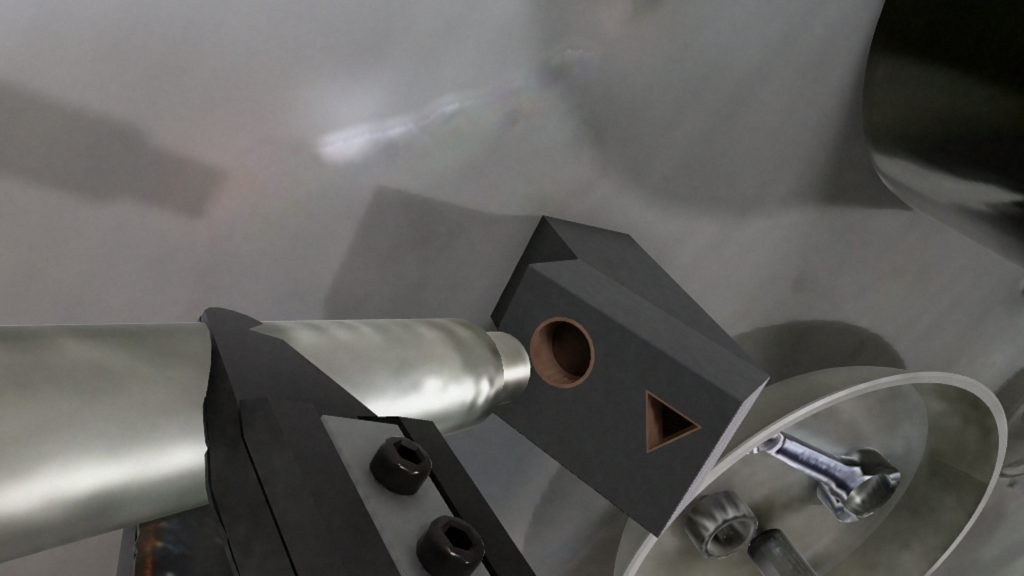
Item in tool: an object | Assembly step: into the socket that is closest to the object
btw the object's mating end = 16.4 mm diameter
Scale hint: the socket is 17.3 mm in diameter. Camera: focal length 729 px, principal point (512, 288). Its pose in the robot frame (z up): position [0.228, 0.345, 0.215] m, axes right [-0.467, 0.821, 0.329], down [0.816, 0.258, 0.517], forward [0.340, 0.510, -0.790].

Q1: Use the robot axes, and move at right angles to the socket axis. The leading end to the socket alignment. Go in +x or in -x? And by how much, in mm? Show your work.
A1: Move down in the image ≈ 1.5 mm, along [0.59, 0.45, 0.67]
Move away from the camera ≈ 1.7 mm, along [0.81, -0.33, -0.49]
x: 1.5 × 0.59 + 1.7 × 0.81 = 2.3 mm
=> +x, 2.3 mm
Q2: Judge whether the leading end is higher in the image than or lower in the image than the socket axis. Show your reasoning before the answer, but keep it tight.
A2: Leading end at (497, 367), socket at (561, 352)
Gap along the axis ≈ 35.4 mm
Pushed straight in, it lands at (564, 345)
Its miss has a component of 5.5 px up in the image
Scale that way ≈ 3.72 px/mm
Offset = 5.5 / 3.72 = 1.5 mm
=> higher
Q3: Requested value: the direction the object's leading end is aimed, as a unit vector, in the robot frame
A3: [0.12, 0.83, -0.54]
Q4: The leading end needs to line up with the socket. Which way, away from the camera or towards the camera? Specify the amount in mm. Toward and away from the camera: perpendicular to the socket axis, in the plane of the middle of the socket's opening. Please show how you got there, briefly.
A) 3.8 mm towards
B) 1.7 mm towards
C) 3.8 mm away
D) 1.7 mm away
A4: Leading end at (497, 367), socket at (561, 352)
Gap along the axis ≈ 35.4 mm
Pushed straight in, it lands at (564, 345)
Its miss has a component of 5.6 px towards the camera
Scale that way ≈ 3.29 px/mm
Offset = 5.6 / 3.29 = 1.7 mm
=> D
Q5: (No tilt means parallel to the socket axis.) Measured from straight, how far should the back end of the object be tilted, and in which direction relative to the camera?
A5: 5°, away from the camera
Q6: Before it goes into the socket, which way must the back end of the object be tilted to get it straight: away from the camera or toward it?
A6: The back end must be tilted 5° away from the camera.
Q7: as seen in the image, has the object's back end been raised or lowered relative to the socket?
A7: it's been raised.
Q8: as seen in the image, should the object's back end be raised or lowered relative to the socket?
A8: it should be lowered.
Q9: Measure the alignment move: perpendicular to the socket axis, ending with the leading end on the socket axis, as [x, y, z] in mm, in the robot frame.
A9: [2.3, 0.1, 0.2]
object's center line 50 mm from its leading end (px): (357, 388)
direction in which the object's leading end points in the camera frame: [0.45, 0.03, 0.89]
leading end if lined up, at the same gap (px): (493, 376)
